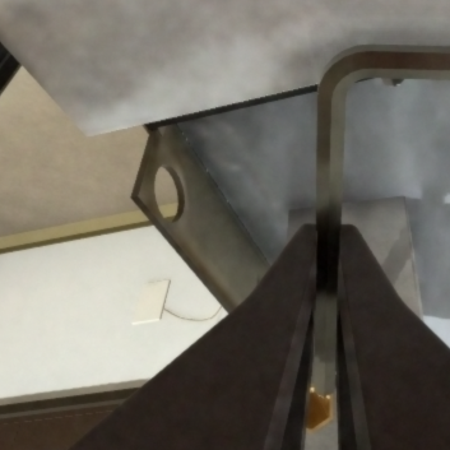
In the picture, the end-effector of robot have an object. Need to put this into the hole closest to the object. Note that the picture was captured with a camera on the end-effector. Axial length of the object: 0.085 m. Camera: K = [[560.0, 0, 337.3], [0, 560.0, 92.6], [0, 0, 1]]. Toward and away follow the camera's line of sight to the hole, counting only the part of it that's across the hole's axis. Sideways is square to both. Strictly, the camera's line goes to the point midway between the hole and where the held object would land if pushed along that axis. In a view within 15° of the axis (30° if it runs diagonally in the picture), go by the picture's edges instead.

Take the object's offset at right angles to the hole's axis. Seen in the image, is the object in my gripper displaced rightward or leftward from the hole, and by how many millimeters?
Rightward, 4.6 mm
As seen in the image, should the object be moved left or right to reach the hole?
Left
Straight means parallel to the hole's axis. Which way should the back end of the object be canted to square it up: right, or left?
It should be canted left.
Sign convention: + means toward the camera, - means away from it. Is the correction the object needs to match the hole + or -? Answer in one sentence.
The correction is +.
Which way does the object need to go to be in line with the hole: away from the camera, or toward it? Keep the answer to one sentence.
It needs to go toward the camera.
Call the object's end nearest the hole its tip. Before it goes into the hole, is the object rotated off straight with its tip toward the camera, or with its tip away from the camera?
It's rotated with its tip toward the camera.
